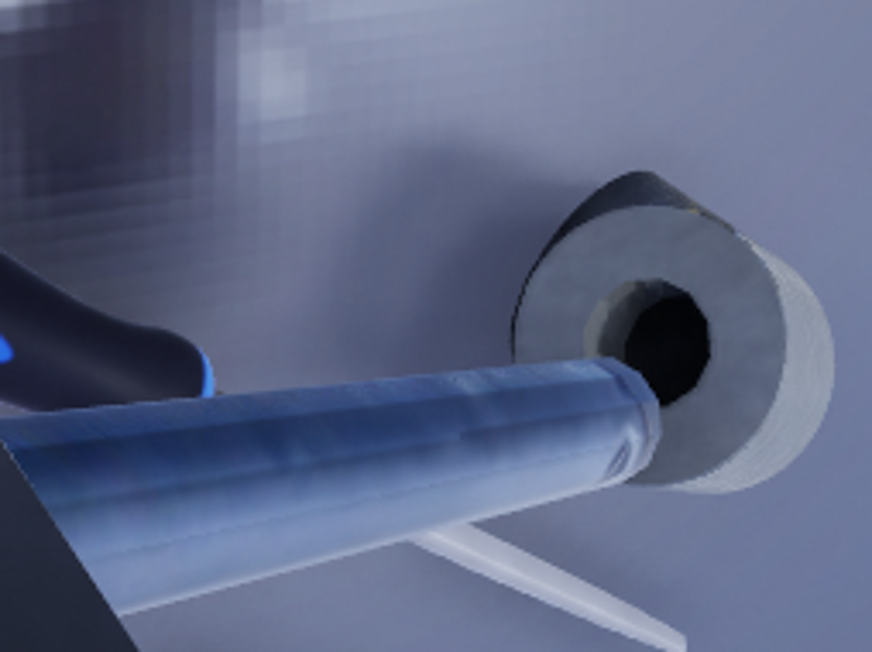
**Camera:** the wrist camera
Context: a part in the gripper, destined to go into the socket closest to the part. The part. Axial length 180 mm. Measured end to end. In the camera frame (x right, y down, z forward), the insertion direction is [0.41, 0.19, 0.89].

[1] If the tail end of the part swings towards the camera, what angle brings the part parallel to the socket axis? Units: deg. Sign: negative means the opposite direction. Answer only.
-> 1

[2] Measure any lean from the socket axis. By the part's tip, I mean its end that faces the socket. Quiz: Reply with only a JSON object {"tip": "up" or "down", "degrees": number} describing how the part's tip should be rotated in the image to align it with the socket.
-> {"tip": "down", "degrees": 7}

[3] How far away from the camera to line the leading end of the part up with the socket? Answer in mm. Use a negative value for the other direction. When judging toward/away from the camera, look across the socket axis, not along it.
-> 3

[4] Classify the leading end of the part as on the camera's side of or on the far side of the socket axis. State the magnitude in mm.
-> 3 mm to the camera's side

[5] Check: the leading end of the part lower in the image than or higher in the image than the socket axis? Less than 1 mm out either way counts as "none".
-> Lower

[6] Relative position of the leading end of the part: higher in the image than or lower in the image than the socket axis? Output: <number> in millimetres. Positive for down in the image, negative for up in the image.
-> 10
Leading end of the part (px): (600, 420)
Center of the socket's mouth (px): (646, 343)
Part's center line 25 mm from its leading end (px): (519, 435)
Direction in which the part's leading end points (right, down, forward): [0.45, 0.07, 0.89]
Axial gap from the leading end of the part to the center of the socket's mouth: 22 mm
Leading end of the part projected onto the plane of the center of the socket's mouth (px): (652, 431)
